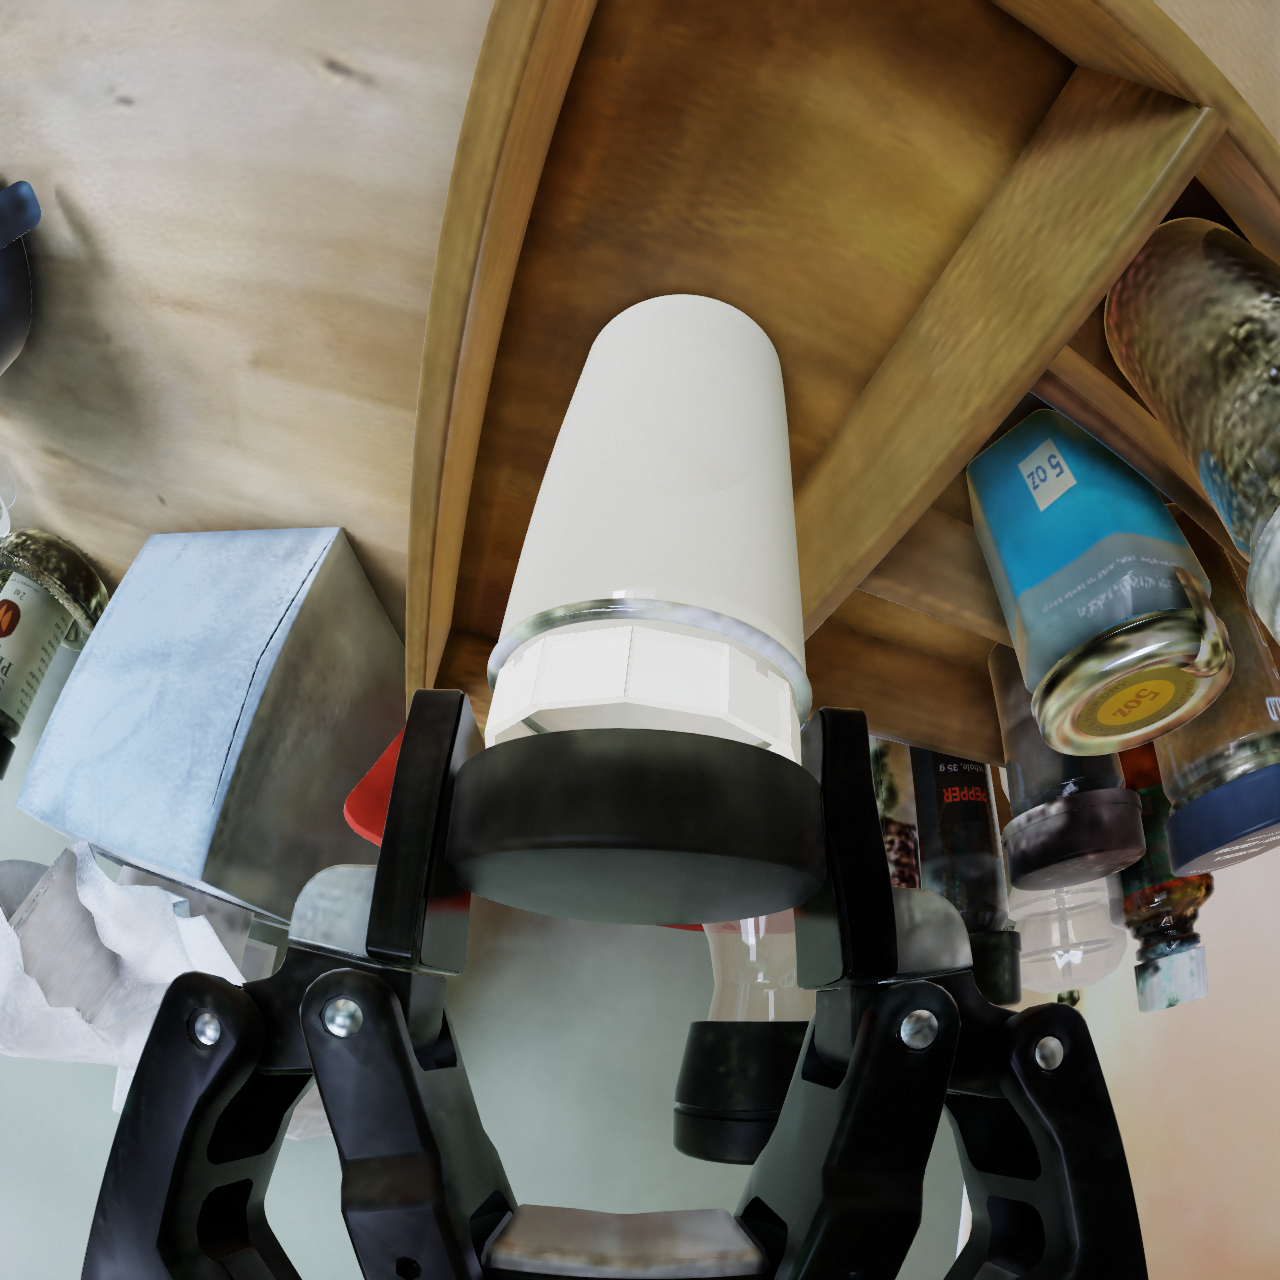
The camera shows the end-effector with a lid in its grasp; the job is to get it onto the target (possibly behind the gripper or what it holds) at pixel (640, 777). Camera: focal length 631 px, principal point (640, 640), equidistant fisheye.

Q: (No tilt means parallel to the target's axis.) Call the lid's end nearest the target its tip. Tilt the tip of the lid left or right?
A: Right
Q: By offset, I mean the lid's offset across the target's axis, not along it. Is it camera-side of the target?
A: No.
